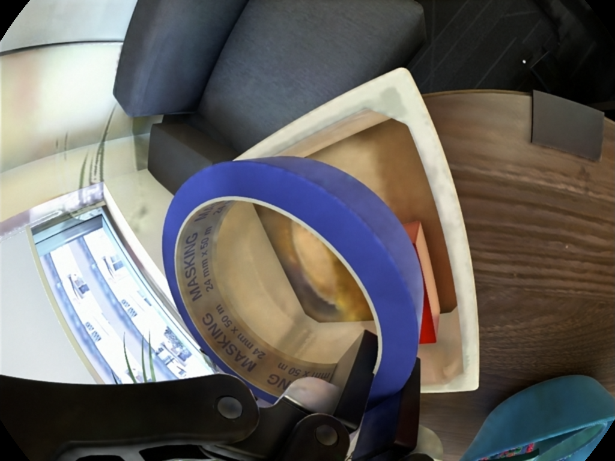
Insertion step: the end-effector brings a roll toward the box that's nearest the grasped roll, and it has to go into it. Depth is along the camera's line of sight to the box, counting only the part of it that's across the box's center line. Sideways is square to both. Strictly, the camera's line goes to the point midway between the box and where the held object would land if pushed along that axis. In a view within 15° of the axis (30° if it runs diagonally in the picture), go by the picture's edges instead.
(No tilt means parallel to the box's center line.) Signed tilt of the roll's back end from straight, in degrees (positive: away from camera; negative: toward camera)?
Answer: -6°

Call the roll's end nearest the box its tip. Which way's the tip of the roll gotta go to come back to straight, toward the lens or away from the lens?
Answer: Toward

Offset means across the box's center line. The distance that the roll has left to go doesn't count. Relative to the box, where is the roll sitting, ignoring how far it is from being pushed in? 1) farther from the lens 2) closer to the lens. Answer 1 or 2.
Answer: 2

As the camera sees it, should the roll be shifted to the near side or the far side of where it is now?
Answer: the far side

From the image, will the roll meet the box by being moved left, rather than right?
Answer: No
